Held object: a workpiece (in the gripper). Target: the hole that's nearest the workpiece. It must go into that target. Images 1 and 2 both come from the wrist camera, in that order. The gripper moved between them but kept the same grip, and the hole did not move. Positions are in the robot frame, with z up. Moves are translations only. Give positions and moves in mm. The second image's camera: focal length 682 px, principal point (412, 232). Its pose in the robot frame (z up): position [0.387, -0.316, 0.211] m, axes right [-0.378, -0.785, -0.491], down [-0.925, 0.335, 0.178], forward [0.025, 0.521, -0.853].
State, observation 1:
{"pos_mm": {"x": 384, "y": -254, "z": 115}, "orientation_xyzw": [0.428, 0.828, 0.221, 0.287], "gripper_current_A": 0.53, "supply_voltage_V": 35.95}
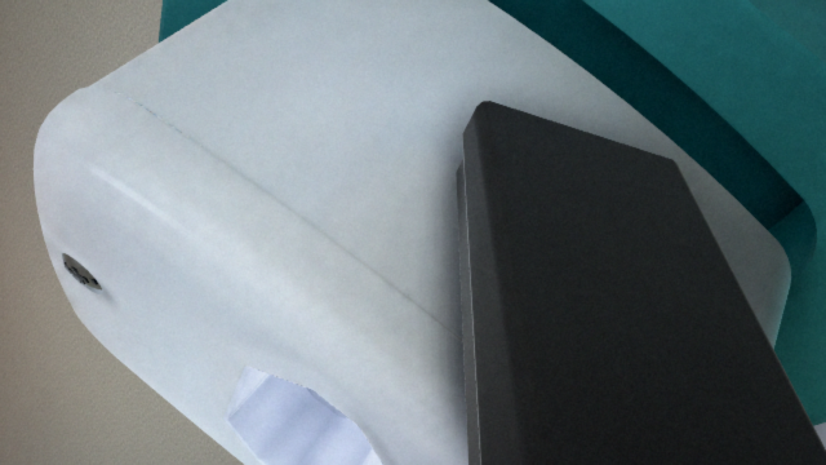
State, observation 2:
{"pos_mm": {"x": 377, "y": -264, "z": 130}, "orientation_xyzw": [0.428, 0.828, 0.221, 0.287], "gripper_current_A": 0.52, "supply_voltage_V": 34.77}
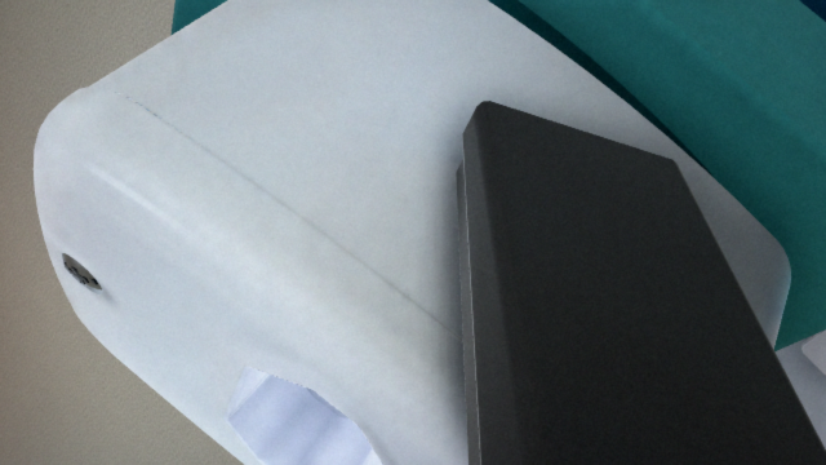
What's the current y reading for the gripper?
-264 mm
